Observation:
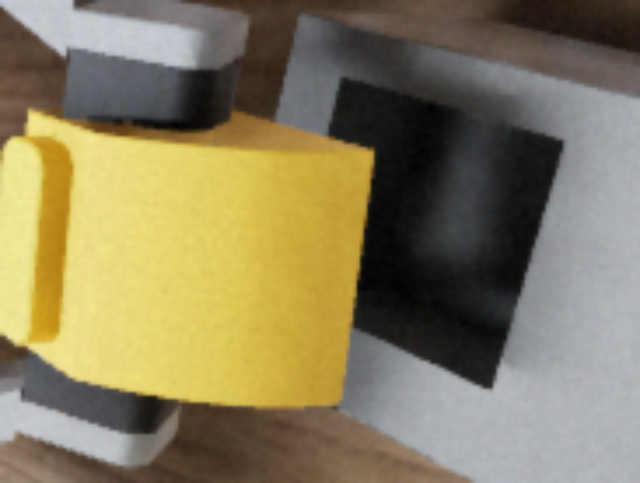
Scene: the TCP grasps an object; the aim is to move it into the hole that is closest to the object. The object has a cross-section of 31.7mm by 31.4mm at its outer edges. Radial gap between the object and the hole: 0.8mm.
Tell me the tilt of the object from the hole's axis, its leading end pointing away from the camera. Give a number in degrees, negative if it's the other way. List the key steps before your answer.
If it were straight, the object would be seen about 41° from end-on
It's seen about 53° from end-on
Its tail end leans 53 - 41 = 12° away from the camera, so its leading end points towards the camera
Answer: -12

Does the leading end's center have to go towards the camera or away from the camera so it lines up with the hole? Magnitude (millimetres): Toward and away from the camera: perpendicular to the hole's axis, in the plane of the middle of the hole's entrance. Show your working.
Leading end at [275, 245], hole at [412, 226]
Gap along the axis ≈ 20.3 mm
Pushed straight in, it lands at [379, 238]
Its miss has a component of 34.5 px away from the camera
Scale that way ≈ 6.54 px/mm
Offset = 34.5 / 6.54 = 5.3 mm
Answer: towards, 5.3 mm

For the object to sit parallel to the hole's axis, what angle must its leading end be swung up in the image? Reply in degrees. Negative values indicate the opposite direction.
1

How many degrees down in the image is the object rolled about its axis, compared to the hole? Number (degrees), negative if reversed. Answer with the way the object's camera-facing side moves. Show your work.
Across its leading end, its midline runs from [261, 360] to [289, 126]
Matched to the hole, that would run from [254, 356] to [296, 128]
So it's rolled about 5° up in the image
Answer: -5

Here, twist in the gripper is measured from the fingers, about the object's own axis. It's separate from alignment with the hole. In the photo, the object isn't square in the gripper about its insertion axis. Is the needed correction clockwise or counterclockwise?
Clockwise

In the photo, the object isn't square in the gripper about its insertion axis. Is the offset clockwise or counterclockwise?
Counterclockwise

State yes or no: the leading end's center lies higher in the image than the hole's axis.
no

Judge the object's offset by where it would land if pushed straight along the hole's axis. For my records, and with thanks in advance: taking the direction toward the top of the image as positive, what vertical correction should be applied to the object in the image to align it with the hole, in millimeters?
+1.3 mm
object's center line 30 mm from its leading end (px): [69, 256]
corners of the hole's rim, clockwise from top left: [341, 76], [565, 140], [491, 391], [287, 296]
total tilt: 12 degrees
